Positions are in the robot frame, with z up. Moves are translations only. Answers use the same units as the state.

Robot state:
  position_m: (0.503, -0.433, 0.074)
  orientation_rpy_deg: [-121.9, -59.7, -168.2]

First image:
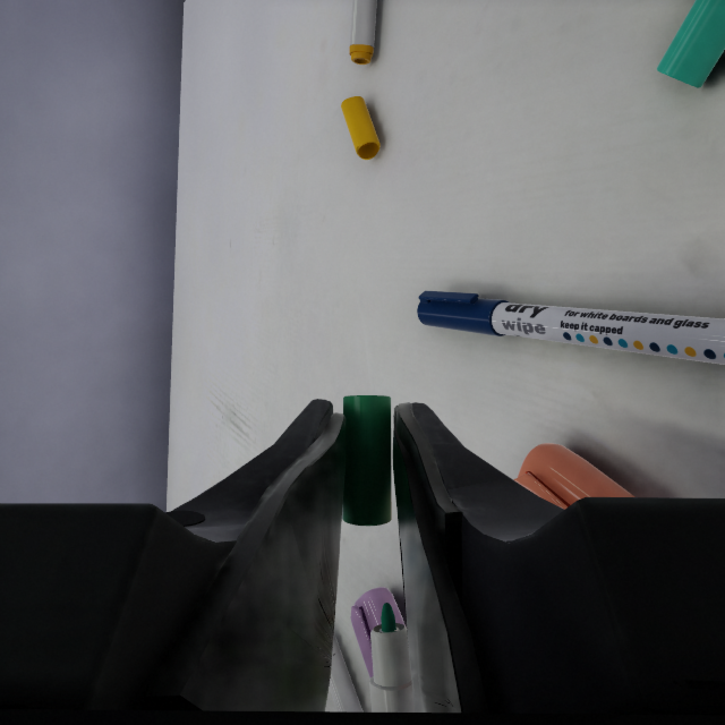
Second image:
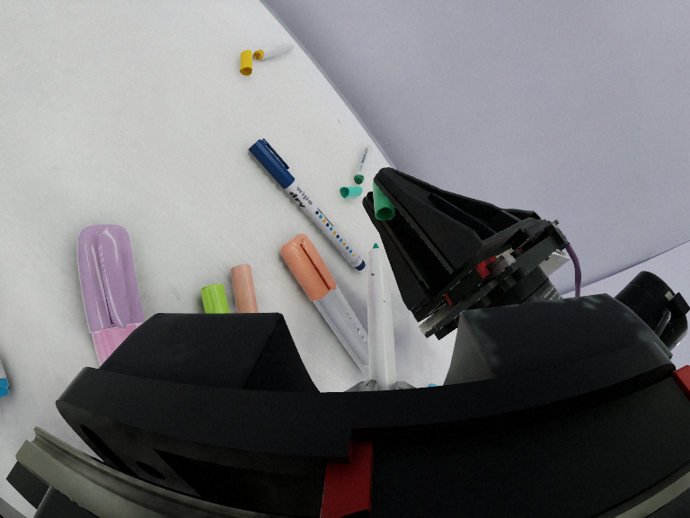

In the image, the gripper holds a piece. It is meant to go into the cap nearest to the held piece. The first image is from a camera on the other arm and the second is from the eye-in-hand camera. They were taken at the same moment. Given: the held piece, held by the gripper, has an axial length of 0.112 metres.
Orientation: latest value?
[-121.9, -59.7, -168.2]
